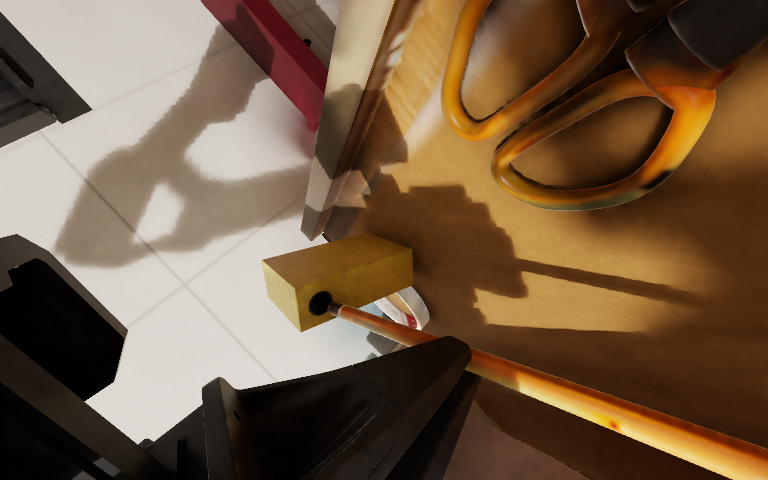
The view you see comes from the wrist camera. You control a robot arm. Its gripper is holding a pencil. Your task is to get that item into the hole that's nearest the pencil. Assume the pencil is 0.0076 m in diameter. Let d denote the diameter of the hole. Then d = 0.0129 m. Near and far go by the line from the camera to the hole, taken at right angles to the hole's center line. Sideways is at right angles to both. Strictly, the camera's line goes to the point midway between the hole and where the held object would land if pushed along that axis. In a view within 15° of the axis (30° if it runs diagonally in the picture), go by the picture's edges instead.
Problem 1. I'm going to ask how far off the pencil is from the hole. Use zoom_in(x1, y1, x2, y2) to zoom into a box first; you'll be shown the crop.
zoom_in(280, 260, 380, 360)
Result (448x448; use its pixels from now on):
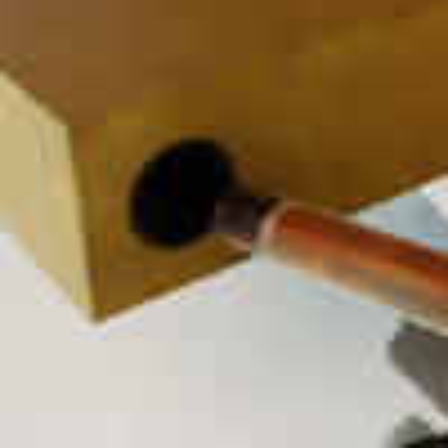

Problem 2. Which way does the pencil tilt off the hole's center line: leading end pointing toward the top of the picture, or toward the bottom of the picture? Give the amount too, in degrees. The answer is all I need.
Down, 9.8 deg

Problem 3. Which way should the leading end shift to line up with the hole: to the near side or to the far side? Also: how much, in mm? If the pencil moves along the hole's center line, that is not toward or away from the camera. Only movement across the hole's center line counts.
Near side, 5.5 mm

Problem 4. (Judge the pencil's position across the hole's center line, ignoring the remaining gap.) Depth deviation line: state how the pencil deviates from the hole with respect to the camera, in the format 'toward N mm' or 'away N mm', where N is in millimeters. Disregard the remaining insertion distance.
away 5.5 mm
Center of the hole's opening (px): (183, 194)
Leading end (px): (232, 211)
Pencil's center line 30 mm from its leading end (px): (378, 267)
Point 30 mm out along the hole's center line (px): (313, 301)
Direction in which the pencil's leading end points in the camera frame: [-0.66, -0.04, 0.75]
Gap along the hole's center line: 2.8 mm
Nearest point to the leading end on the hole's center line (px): (194, 203)
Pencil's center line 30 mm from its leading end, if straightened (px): (368, 320)
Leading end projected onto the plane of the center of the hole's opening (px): (221, 203)
